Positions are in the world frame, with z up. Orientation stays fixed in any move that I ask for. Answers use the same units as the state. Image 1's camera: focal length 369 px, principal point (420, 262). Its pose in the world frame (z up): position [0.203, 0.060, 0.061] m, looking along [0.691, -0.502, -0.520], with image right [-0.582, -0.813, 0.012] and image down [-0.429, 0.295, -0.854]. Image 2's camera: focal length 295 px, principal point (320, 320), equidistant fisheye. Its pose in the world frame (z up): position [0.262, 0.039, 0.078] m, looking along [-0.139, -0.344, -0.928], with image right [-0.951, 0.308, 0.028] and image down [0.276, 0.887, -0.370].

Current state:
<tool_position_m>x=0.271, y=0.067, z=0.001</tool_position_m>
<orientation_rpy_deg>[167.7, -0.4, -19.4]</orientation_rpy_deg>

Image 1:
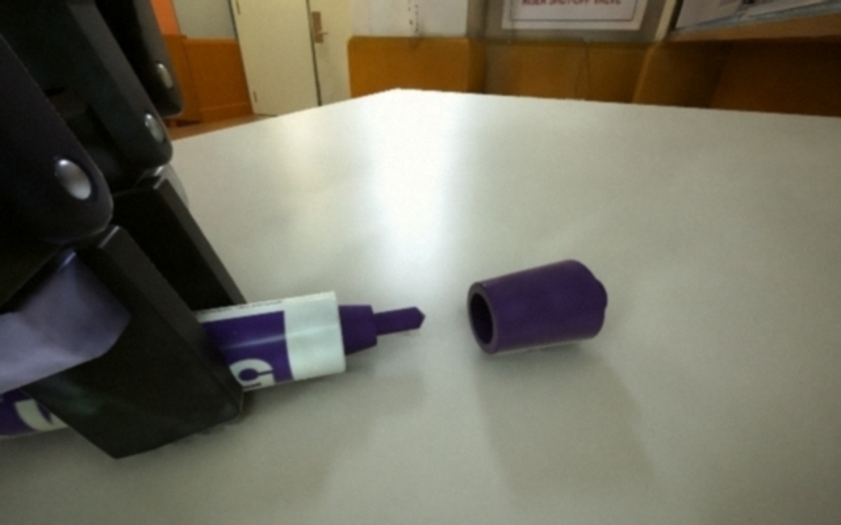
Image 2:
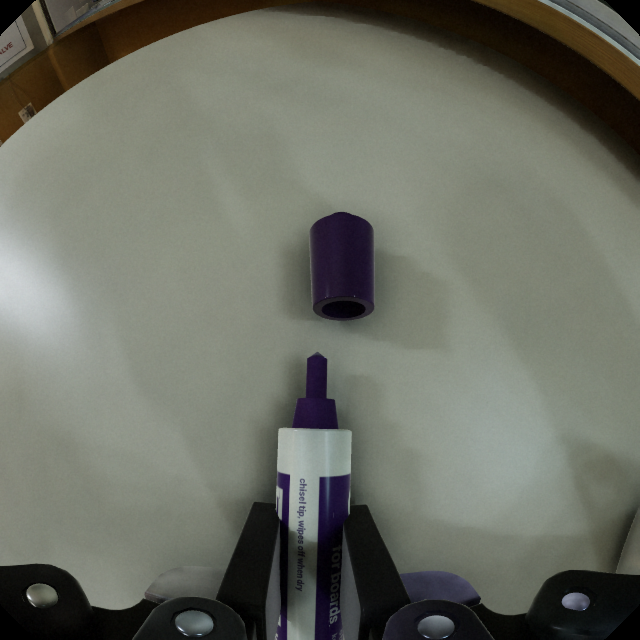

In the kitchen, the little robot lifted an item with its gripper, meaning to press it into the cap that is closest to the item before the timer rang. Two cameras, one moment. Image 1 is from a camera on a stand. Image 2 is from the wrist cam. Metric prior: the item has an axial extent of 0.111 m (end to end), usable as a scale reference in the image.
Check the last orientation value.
[167.7, -0.4, -19.4]
